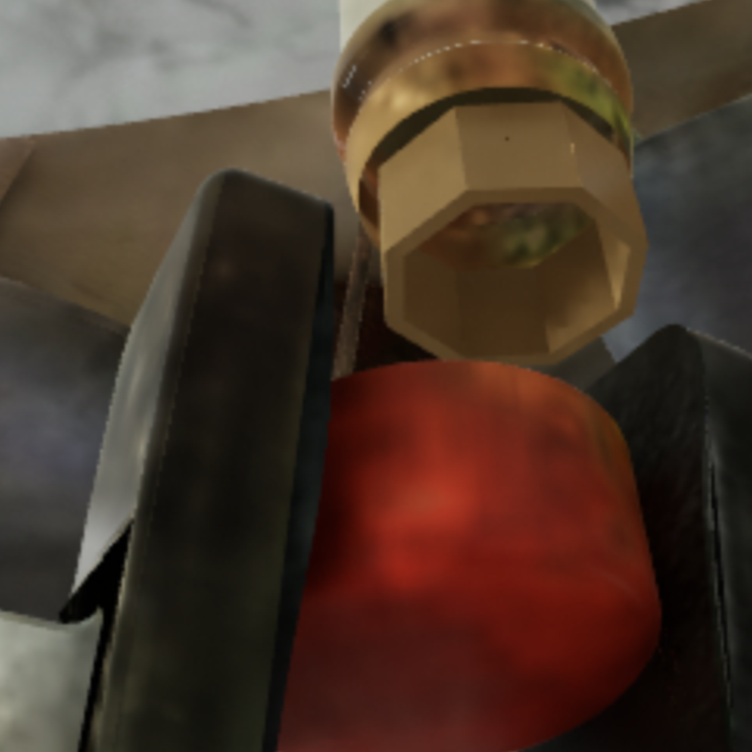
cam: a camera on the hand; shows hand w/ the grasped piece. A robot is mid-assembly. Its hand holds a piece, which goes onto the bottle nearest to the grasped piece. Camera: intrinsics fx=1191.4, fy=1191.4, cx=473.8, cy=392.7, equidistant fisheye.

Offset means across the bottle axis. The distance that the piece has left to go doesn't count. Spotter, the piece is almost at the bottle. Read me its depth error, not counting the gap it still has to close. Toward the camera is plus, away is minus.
+5.2 mm

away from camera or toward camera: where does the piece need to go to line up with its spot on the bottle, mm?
away from camera, 5.2 mm

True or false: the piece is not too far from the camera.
True

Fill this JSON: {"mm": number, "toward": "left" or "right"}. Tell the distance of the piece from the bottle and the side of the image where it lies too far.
{"mm": 8.2, "toward": "left"}

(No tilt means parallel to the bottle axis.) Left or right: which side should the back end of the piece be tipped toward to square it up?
Left

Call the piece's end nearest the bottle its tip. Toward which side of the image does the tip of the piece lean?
Left

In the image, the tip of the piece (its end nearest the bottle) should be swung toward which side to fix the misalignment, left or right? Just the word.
right

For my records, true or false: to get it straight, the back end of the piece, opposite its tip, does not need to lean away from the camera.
False

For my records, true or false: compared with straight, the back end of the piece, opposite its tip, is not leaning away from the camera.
True

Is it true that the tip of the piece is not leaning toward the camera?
Yes
